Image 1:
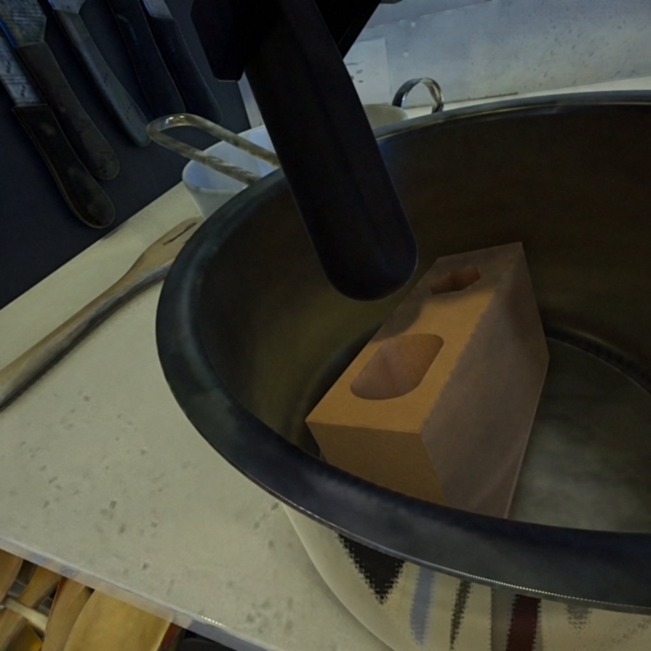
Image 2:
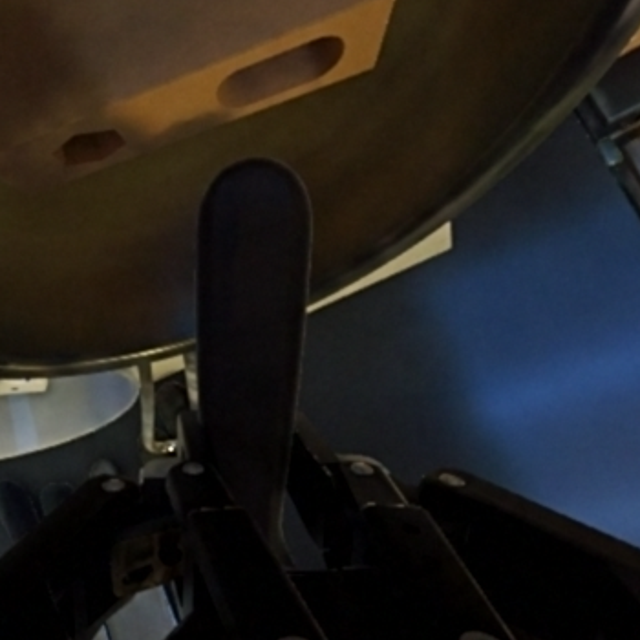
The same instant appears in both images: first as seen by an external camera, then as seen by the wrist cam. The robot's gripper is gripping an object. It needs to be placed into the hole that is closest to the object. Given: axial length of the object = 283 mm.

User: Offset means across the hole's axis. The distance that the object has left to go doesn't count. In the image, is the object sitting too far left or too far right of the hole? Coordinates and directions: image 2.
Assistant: Left

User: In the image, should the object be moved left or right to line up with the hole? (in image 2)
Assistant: Right

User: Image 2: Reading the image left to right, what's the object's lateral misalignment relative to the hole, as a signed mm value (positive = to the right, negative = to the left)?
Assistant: -10 mm

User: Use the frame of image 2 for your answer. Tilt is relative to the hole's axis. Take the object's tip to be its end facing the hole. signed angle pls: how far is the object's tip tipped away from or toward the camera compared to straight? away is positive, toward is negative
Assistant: -13°

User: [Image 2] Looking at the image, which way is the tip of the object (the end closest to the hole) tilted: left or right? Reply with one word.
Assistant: right

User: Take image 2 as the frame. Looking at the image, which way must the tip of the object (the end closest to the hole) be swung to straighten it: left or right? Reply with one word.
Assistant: left

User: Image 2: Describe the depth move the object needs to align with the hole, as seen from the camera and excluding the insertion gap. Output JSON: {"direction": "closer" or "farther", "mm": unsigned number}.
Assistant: {"direction": "closer", "mm": 1}
